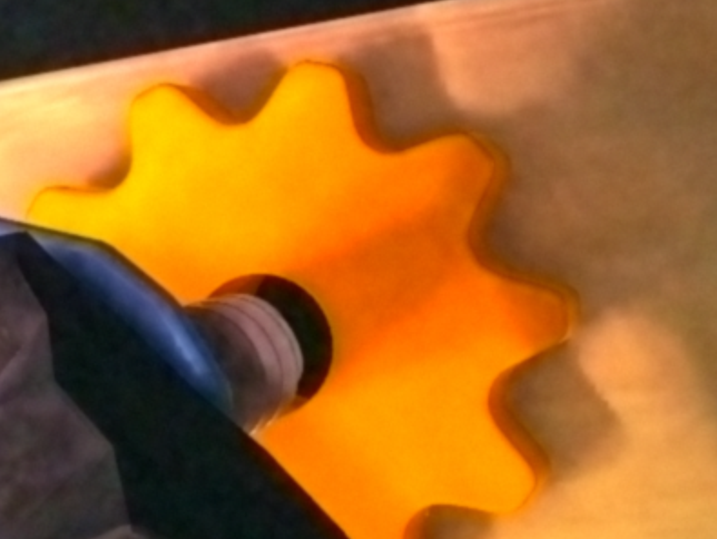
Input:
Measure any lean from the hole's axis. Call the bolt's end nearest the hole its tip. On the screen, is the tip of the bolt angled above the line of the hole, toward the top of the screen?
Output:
Yes

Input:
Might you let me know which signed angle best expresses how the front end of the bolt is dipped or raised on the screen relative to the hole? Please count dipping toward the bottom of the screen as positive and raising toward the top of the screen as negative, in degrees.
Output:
-3°

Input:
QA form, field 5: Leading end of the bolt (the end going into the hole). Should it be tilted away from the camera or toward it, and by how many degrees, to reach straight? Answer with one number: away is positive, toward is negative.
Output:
5°
